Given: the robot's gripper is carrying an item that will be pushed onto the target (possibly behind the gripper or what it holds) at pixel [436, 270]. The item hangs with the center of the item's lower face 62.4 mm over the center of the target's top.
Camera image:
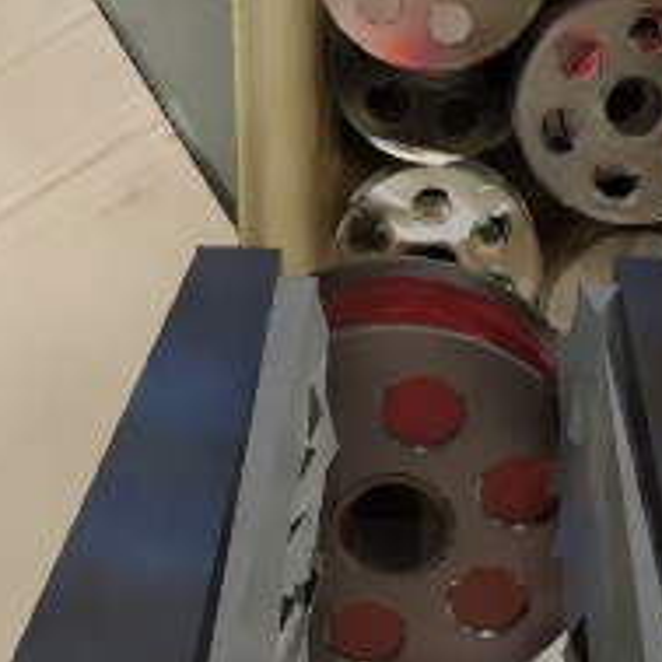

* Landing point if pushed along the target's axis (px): (417, 223)
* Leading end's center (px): (398, 431)
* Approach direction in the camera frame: [-0.03, -0.17, 0.99]
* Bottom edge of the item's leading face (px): (401, 592)
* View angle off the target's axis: 15°
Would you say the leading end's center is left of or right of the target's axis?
Left
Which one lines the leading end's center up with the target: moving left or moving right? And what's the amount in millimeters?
2 mm right
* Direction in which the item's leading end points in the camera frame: [-0.04, -0.30, 0.95]
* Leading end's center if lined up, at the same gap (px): (431, 511)
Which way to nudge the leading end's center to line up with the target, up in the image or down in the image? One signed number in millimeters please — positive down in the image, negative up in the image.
6
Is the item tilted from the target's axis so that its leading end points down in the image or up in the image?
Up
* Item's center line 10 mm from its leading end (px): (393, 517)
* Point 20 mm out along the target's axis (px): (435, 322)
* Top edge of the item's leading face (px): (395, 252)
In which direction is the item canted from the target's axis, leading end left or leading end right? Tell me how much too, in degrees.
0°
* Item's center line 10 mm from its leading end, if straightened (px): (392, 497)
